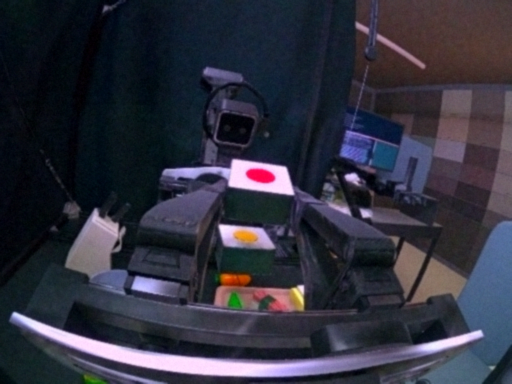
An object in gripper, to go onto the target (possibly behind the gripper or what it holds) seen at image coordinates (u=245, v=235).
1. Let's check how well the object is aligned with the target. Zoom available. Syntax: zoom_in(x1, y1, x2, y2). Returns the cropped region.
zoom_in(200, 160, 350, 310)
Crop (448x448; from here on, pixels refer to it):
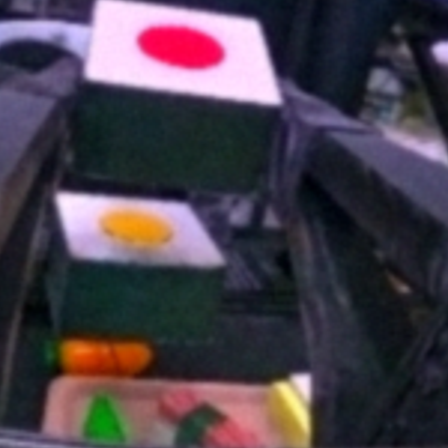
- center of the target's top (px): [136, 225]
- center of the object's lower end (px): [163, 134]
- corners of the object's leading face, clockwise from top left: [84, 79], [239, 100], [258, 199], [69, 176]
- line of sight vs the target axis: 67°
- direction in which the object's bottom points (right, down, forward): [-0.16, 0.85, 0.50]
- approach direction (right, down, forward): [-0.19, 0.96, 0.22]
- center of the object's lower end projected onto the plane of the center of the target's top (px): [141, 247]

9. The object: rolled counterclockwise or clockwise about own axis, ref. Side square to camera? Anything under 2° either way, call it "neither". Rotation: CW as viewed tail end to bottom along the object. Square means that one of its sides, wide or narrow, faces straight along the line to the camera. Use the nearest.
counterclockwise

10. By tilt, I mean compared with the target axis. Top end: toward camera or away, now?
toward

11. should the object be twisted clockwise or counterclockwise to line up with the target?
counterclockwise

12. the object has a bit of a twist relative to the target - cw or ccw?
cw

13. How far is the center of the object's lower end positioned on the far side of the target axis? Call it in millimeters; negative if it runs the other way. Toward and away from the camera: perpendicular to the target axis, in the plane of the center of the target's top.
-11.7

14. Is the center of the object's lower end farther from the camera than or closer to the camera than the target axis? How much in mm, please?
11.7 mm closer
